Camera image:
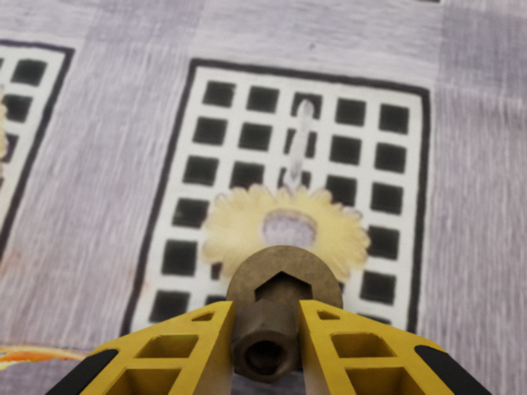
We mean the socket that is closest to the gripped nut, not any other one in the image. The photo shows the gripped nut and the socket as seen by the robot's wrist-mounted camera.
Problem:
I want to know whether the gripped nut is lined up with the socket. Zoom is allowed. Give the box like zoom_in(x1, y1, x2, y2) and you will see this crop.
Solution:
zoom_in(180, 175, 400, 395)
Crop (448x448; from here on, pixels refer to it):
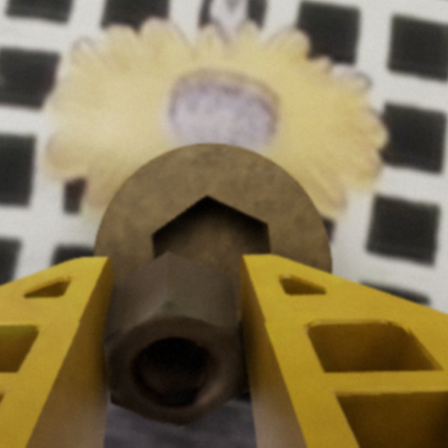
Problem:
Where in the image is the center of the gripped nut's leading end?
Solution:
(173, 308)
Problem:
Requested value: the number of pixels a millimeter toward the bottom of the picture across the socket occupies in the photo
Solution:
6.4
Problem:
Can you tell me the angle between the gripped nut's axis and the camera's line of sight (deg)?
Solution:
38 degrees
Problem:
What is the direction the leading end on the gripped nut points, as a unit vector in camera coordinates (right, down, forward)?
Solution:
[0.01, -0.26, 0.97]
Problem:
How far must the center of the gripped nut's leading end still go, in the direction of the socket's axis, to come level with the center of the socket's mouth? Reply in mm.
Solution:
Can't tell exactly from nearly end-on: about 1 to 13 mm. A side view would help.
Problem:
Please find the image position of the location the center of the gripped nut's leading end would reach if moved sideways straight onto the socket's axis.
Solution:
(214, 267)
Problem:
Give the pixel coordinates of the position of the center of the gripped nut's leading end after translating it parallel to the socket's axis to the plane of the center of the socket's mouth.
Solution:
(174, 302)
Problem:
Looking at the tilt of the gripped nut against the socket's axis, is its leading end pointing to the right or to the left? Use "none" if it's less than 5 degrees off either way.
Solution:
none
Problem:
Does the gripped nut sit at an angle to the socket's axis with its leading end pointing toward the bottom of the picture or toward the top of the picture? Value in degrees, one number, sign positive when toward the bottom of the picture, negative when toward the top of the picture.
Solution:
-29
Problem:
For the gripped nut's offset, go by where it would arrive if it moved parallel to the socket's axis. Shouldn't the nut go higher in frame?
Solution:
Yes
